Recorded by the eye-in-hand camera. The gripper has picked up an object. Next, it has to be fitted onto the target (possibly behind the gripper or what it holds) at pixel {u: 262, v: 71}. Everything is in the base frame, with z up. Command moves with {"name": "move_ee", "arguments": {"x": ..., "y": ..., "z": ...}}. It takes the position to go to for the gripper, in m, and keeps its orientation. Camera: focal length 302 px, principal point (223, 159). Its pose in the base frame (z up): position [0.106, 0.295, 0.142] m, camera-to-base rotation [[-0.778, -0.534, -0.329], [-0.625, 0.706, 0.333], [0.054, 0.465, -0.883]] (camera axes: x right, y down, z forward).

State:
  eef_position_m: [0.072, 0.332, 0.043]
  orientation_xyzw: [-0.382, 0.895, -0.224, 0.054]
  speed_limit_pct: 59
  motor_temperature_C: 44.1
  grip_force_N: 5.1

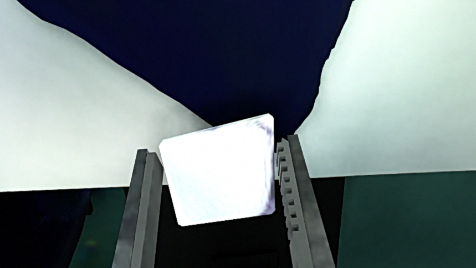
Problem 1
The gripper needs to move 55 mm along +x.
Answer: {"name": "move_ee", "arguments": {"x": 0.127, "y": 0.332, "z": 0.043}}
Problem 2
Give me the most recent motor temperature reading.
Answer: 44.1 C
